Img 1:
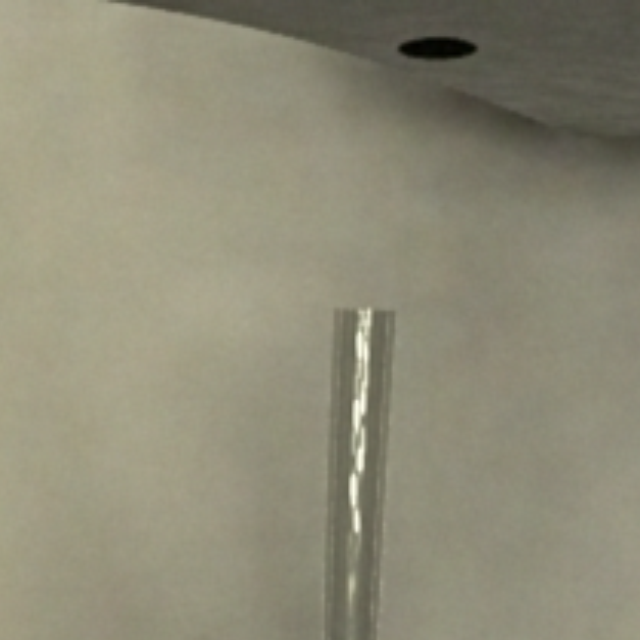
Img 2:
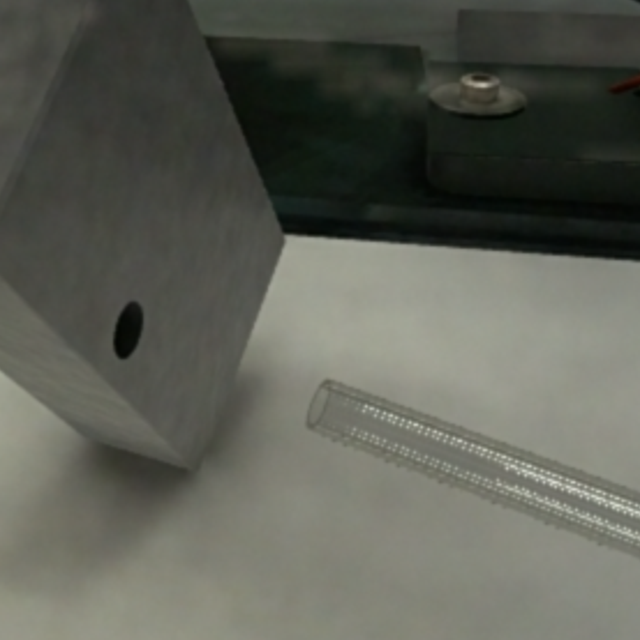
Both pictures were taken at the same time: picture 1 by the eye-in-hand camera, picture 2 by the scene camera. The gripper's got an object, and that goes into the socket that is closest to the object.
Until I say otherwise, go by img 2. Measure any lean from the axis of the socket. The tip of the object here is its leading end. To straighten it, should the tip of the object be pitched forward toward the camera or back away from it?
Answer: The tip should be pitched forward toward the camera.
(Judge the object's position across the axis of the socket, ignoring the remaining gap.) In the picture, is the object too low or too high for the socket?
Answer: It's too low in the picture.
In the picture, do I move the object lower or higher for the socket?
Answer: Move it higher in the picture.
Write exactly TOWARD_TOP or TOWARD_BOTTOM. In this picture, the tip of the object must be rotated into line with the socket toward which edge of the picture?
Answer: TOWARD_BOTTOM
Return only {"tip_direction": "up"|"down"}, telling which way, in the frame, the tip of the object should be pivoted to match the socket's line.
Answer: {"tip_direction": "down"}
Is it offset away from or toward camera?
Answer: Toward
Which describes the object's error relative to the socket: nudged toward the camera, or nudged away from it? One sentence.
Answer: It's nudged toward the camera.
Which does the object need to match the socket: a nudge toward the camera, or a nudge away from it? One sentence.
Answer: It needs a nudge away from the camera.
